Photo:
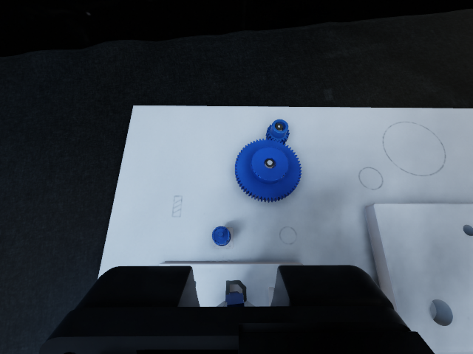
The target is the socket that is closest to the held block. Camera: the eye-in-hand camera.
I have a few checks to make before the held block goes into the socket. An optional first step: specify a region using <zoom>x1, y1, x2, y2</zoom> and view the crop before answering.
<zoom>170, 240, 270, 340</zoom>
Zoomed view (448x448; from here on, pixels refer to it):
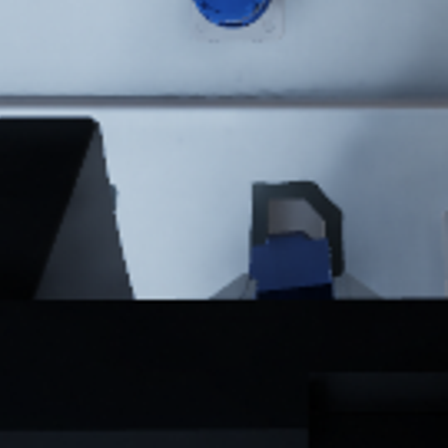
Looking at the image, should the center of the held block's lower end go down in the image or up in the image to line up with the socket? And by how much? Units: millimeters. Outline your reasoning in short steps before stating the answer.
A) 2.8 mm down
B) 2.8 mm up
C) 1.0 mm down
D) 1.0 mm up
Leading end at (296,284), socket at (296,260)
Gap along the axis ≈ 4.3 mm
Pushed straight in, it lands at (296,279)
Its miss has a component of 18.7 px down in the image
Scale that way ≈ 6.69 px/mm
Offset = 18.7 / 6.69 = 2.8 mm
Answer: B
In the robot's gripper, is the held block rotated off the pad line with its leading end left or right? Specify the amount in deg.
Hard to tell from this view: probably between 8 degrees left and 22 degrees right. A closer look or another angle would help.
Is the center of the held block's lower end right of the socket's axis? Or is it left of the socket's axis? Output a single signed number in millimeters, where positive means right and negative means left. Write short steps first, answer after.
Leading end at (296,284), socket at (296,260)
Gap along the axis ≈ 4.3 mm
Pushed straight in, it lands at (296,279)
Its miss has a component of 0.1 px left
Scale that way ≈ 5.92 px/mm
Offset = 0.1 / 5.92 = 0.0 mm
Answer: 0.0
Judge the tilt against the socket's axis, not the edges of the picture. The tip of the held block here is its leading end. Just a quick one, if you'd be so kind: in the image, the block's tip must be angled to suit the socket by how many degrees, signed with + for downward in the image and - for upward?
+12°
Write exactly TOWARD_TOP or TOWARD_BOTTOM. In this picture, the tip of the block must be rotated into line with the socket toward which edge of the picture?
TOWARD_BOTTOM
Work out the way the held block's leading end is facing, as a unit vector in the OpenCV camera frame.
[0.00, 0.14, 0.99]
